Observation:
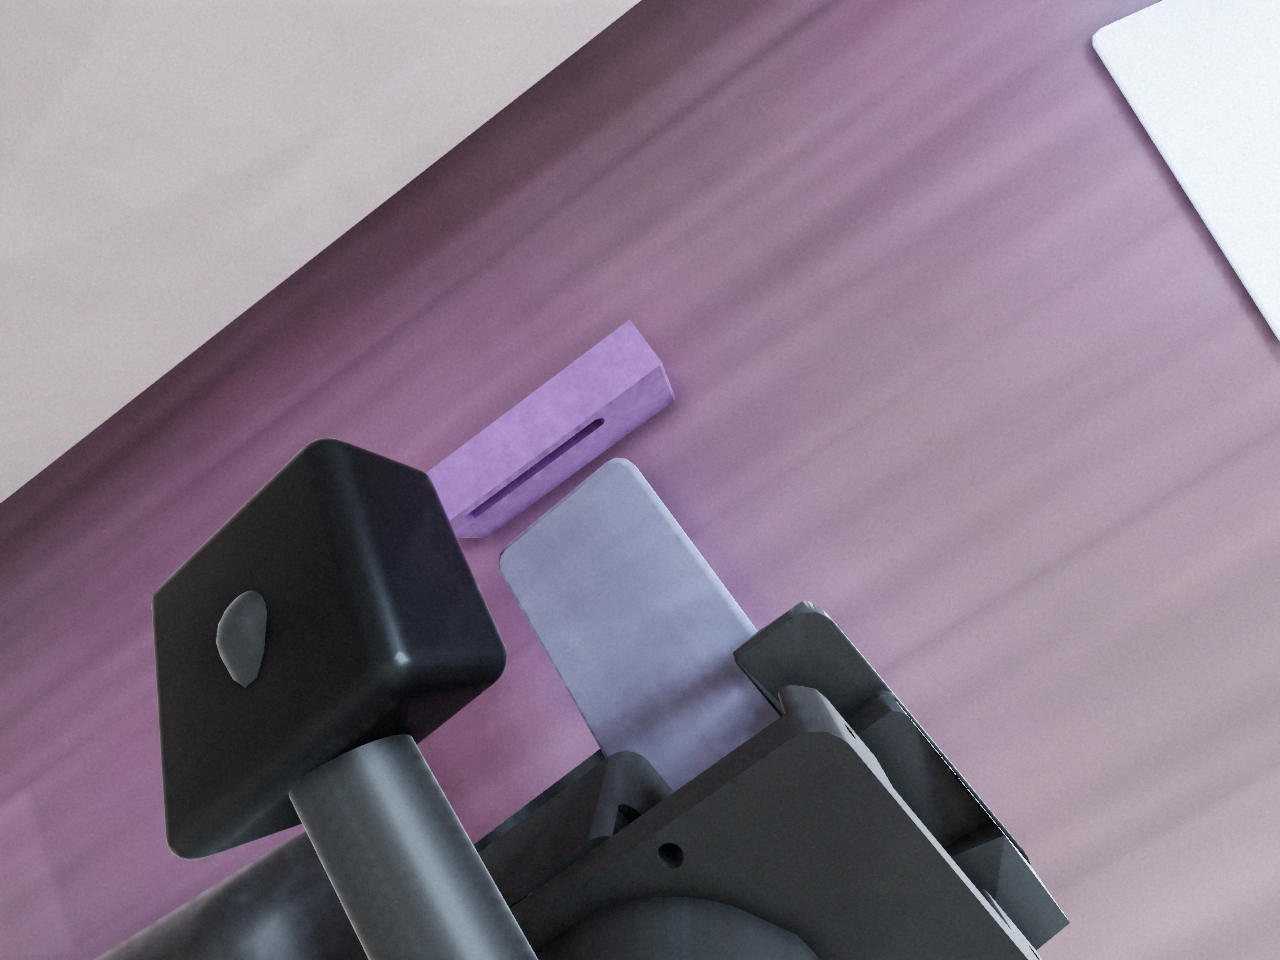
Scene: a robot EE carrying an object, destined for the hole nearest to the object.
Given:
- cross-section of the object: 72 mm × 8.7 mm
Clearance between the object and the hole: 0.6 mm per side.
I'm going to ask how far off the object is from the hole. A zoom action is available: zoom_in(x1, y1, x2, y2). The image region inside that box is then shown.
zoom_in(380, 280, 830, 730)
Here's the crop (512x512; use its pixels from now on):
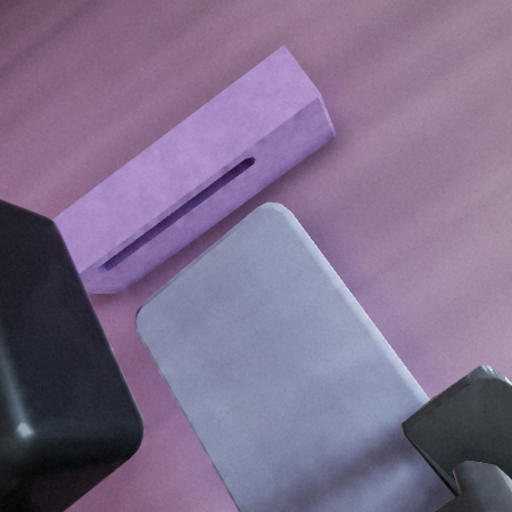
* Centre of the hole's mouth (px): (174, 216)
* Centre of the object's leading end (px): (201, 256)
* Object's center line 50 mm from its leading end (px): (277, 373)
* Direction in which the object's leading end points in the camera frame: [-0.56, -0.76, 0.32]
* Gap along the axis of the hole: 18.2 mm
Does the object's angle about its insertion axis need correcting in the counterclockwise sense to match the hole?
No.
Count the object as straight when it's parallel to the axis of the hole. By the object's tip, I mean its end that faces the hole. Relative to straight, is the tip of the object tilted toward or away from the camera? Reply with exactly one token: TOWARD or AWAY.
AWAY
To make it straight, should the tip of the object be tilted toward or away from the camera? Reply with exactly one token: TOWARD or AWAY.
TOWARD
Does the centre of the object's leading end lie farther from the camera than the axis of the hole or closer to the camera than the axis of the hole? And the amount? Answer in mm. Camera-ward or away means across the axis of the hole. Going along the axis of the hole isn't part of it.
Closer, 0.1 mm
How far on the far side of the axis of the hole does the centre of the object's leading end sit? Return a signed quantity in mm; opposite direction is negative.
-0.1
